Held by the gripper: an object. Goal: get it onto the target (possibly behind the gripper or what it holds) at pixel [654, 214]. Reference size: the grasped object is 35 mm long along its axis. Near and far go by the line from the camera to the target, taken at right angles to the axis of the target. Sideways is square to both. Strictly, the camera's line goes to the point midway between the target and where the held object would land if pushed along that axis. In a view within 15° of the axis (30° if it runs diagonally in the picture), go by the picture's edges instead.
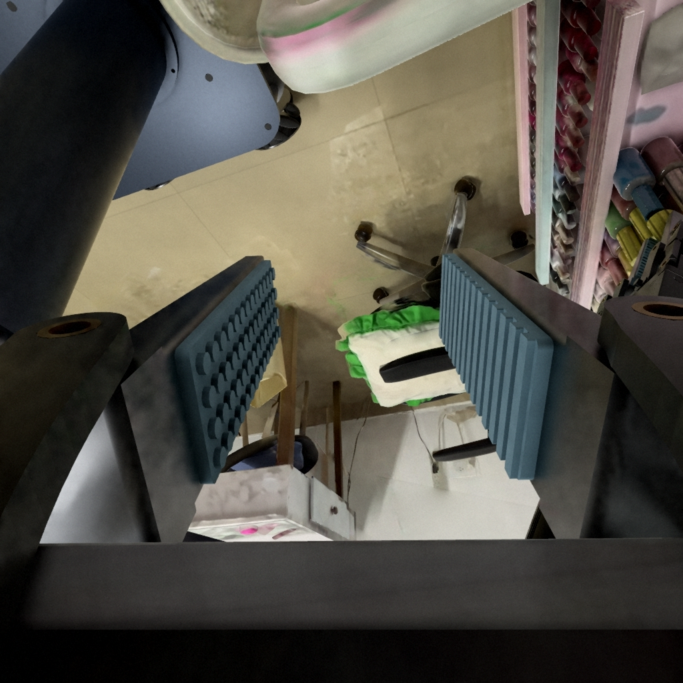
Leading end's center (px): (660, 218)
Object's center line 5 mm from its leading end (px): (662, 222)
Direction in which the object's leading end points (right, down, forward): [-0.08, -0.83, 0.56]
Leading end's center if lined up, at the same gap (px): (657, 218)
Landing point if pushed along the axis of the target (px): (657, 214)

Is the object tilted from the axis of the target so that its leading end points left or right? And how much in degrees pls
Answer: Left, 3°
